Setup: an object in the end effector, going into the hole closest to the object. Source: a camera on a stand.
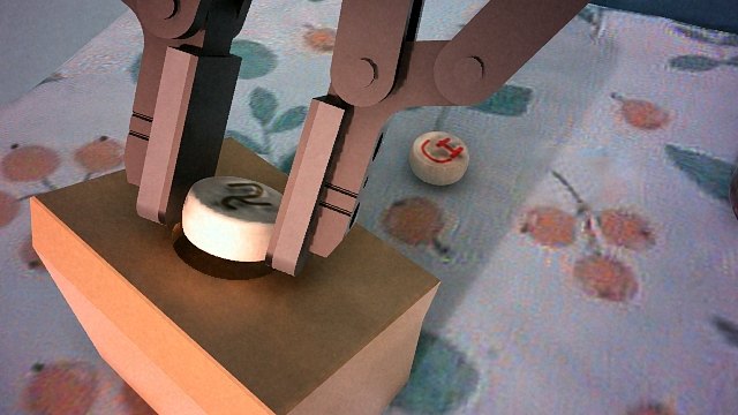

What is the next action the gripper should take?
Tilt the object's rear end 2° to the left and 10° toward the viewer, pivoting on its leading end. Move the object 1.7 mm away from the viewer. Then push it straight in.
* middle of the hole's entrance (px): (231, 240)
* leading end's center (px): (234, 236)
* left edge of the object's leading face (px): (182, 225)
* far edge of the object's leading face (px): (238, 213)
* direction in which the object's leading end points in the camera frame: [-0.29, 0.88, 0.38]
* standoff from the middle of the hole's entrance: 2.8 mm
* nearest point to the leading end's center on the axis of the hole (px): (233, 231)
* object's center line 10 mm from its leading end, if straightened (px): (240, 201)
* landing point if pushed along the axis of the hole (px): (232, 245)
